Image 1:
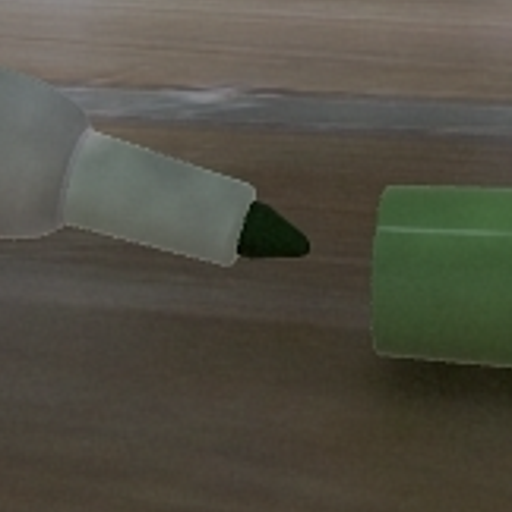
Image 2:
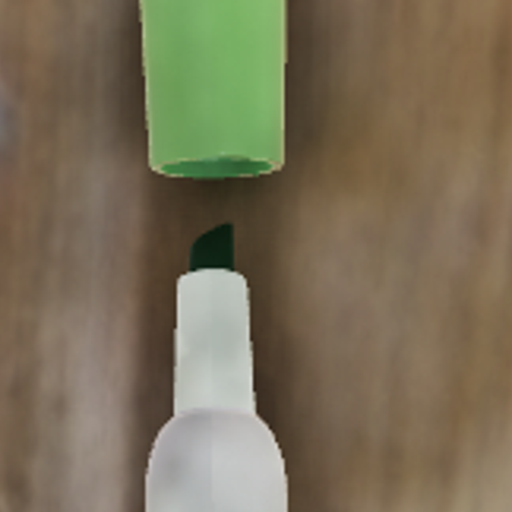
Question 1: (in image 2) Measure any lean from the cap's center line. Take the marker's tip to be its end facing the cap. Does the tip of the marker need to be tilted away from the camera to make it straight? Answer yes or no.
no

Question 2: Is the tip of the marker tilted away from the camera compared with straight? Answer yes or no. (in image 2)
yes

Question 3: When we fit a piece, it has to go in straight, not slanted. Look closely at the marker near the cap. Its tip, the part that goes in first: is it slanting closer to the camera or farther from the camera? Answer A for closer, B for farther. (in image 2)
B

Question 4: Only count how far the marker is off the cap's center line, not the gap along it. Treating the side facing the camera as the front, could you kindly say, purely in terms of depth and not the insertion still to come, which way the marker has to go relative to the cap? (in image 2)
Toward the back

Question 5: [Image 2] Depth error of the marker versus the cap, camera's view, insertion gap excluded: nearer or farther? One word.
nearer
